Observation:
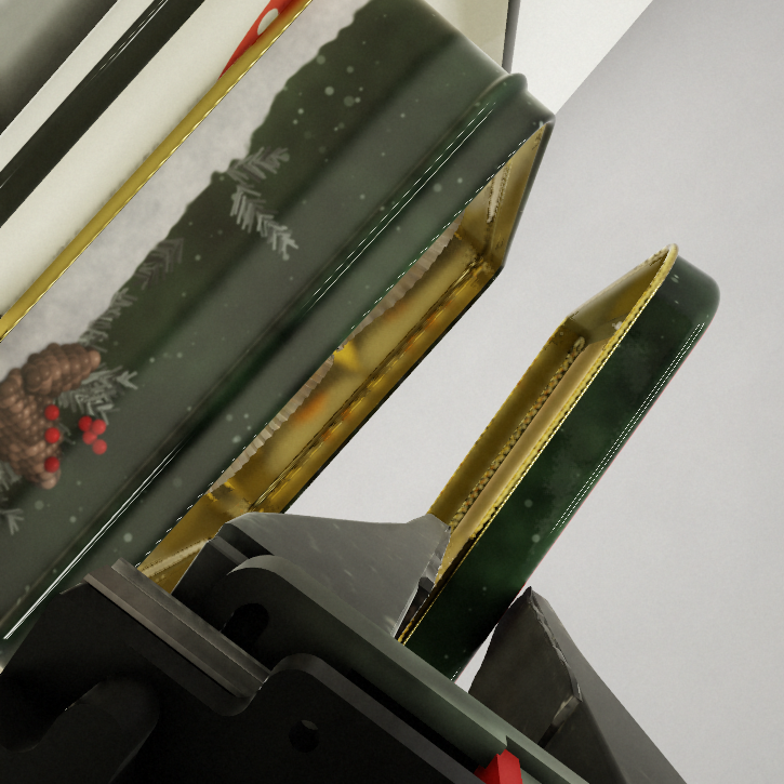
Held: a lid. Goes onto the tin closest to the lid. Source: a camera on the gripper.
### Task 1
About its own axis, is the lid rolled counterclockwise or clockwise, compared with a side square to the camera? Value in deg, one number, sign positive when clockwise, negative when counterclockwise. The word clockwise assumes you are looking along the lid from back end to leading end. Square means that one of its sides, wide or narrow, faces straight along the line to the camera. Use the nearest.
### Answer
-9
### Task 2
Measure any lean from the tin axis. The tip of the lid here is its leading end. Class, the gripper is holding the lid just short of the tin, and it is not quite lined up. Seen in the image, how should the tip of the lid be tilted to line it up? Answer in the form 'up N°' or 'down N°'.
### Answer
up 7°
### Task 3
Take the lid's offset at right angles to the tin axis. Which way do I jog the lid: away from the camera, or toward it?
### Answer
toward
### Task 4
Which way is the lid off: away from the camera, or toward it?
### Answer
away
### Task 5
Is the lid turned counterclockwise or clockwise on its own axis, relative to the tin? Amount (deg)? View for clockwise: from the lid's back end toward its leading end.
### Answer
counterclockwise, 2°
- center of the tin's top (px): (351, 405)
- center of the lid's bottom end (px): (453, 498)
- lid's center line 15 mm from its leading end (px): (489, 524)
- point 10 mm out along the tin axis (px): (373, 425)
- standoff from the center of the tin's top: 46.2 mm
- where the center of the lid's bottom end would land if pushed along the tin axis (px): (354, 407)
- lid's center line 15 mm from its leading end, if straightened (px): (486, 528)
